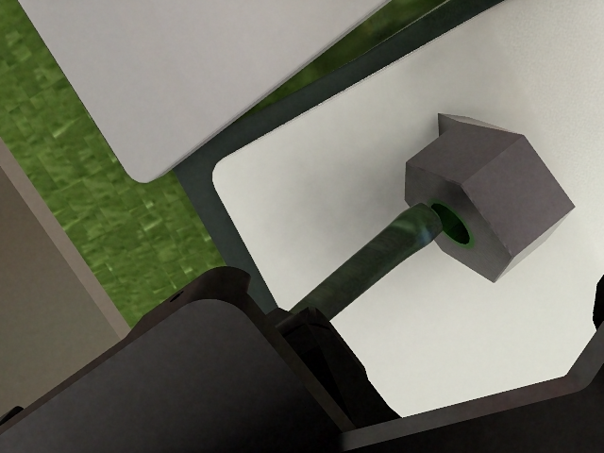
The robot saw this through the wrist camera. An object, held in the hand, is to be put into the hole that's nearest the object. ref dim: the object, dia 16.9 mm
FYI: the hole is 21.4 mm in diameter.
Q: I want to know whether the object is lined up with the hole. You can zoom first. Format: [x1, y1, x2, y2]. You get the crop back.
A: [300, 140, 470, 310]
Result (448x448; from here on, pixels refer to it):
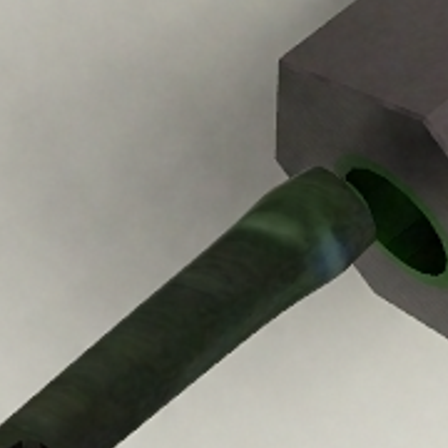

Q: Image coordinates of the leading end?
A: (349,196)

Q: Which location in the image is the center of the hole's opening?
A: (394,221)

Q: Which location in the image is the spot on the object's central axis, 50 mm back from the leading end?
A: (103,395)

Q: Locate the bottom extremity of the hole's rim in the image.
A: (441,275)

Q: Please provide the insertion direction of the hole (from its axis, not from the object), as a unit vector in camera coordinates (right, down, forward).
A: [0.79, -0.60, 0.09]

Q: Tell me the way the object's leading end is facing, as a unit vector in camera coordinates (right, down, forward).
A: [0.79, -0.61, 0.09]

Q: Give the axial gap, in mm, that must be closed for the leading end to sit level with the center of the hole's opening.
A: 3.7 mm

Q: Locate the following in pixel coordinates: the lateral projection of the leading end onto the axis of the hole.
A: (376,236)

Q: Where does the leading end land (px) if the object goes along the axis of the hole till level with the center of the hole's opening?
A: (367,182)

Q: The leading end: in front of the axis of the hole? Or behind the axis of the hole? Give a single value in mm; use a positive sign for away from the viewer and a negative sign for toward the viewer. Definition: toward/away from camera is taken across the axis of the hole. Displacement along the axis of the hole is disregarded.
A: -2.6

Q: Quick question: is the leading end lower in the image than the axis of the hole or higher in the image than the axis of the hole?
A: Higher

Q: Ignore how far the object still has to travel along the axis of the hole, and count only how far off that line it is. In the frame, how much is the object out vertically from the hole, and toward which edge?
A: 7.4 mm, toward the top edge

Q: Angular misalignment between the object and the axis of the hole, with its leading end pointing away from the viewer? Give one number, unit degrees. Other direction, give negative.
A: 0.0
